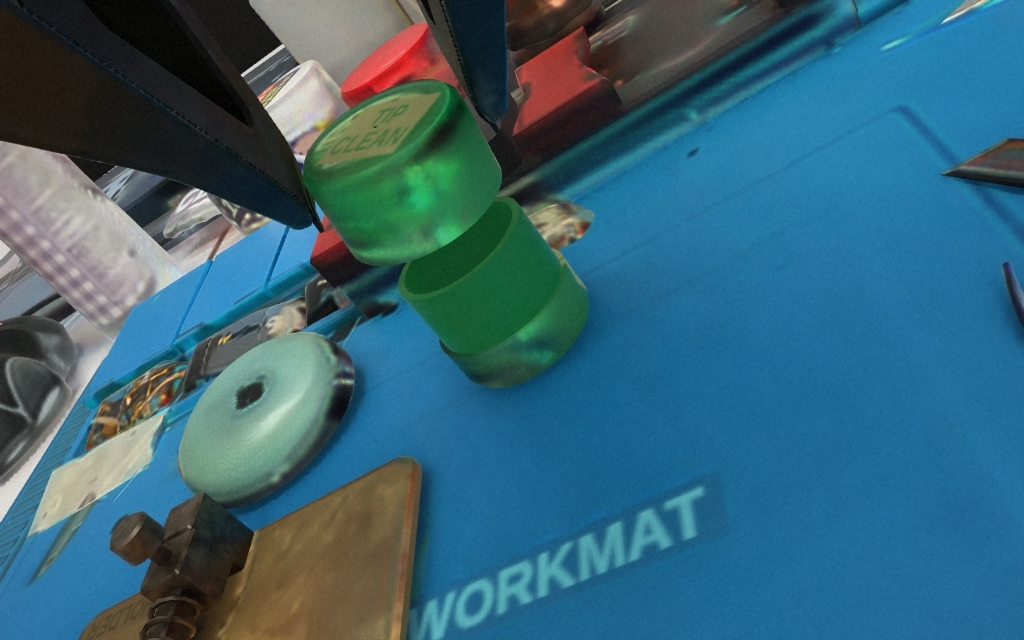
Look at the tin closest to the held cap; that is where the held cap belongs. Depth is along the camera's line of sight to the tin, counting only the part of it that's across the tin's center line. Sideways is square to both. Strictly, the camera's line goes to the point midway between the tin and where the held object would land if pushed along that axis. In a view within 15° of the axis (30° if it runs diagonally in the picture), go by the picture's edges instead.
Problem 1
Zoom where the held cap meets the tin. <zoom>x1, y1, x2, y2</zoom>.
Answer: <zoom>270, 20, 570, 320</zoom>
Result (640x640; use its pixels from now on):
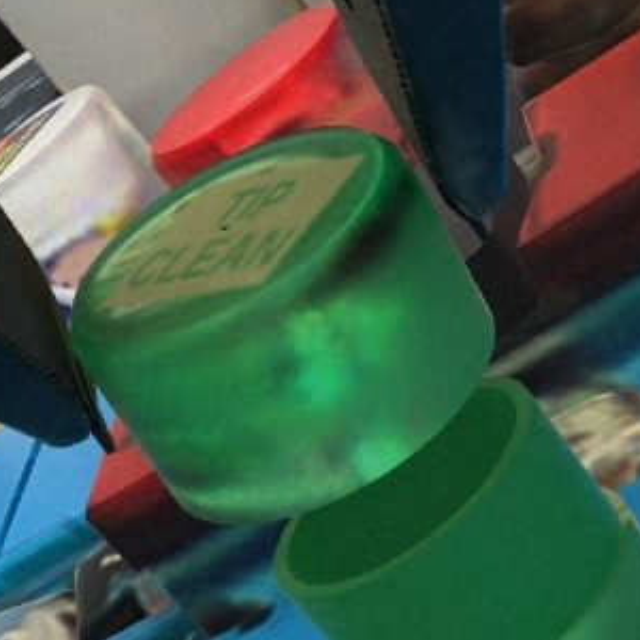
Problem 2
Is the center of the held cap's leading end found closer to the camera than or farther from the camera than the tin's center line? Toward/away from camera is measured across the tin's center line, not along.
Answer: Farther
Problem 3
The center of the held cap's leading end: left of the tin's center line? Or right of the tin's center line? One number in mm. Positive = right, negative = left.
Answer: 0
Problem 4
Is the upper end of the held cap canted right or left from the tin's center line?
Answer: Right
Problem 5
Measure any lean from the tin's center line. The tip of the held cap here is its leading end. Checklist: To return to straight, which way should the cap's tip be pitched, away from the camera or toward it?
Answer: The tip should be pitched 8° toward the camera.
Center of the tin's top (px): (399, 483)
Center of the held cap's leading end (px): (329, 398)
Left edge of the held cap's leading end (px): (175, 498)
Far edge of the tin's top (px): (362, 438)
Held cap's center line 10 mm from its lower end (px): (269, 301)
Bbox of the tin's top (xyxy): [272, 375, 531, 597]
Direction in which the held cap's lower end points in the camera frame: [0.41, 0.69, 0.60]
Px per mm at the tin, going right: 12.1
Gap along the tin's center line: 9 mm
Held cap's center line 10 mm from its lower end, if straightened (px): (252, 304)
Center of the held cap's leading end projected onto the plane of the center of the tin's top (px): (392, 476)
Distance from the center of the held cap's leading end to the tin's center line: 2 mm
